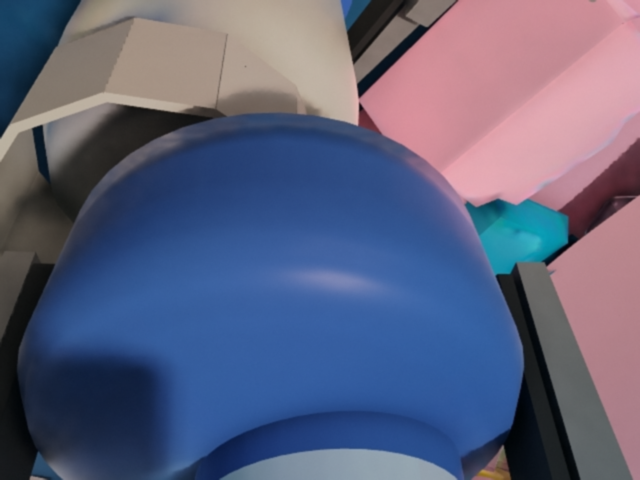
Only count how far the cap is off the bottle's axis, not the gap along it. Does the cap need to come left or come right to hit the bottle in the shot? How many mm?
Left, 19 mm

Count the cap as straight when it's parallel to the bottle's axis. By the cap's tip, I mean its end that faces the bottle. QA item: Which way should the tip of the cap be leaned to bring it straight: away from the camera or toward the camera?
The tip should be leaned 2° toward the camera.

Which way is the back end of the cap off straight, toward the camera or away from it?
Toward the camera, by 2°.
